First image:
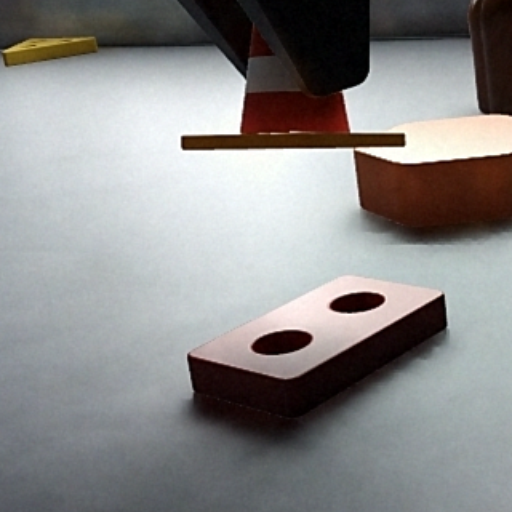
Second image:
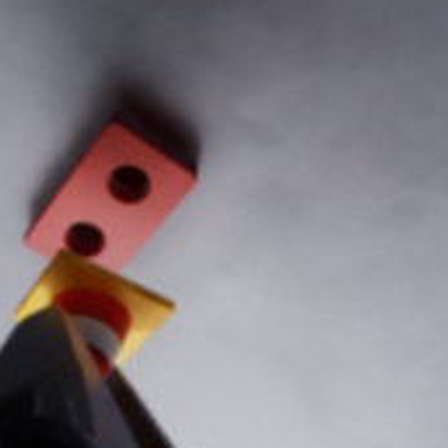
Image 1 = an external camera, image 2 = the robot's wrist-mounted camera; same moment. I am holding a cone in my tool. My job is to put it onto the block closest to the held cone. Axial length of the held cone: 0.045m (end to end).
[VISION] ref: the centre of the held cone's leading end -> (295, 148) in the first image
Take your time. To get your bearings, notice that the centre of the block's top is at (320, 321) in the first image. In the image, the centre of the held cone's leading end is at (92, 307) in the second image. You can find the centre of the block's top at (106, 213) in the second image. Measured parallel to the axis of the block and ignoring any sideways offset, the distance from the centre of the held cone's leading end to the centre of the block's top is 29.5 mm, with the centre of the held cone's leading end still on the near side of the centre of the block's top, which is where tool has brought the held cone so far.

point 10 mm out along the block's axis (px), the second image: (100, 234)
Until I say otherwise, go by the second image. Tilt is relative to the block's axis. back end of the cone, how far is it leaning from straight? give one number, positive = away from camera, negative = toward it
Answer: +14°
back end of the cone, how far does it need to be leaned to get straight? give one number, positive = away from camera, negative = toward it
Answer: -14°
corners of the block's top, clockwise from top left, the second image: (109, 117), (200, 178), (103, 294), (20, 244)
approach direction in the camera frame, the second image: [0.16, -0.65, 0.75]
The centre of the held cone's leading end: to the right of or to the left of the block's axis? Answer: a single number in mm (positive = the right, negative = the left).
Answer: 3
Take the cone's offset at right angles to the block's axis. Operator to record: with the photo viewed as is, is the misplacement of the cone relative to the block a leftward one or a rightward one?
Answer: Rightward
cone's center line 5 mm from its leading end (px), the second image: (87, 324)
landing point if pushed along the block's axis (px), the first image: (318, 307)
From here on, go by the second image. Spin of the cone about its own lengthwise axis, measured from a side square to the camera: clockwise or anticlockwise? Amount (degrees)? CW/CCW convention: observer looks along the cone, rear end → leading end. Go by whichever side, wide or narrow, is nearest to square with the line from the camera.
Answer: clockwise, 15 degrees
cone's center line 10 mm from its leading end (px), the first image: (293, 89)
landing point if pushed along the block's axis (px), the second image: (112, 237)
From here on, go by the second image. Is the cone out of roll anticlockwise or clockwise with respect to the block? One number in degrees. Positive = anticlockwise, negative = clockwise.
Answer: 4
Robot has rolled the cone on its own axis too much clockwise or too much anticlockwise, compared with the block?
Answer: anticlockwise
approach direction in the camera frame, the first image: [0.09, 0.92, 0.37]
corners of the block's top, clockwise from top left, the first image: (180, 355), (342, 273), (448, 290), (291, 382)
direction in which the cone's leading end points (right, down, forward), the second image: [0.21, -0.80, 0.57]
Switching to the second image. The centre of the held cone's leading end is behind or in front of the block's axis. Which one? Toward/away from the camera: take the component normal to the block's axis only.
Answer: behind
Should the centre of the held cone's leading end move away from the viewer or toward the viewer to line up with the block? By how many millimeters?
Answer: toward, 6 mm
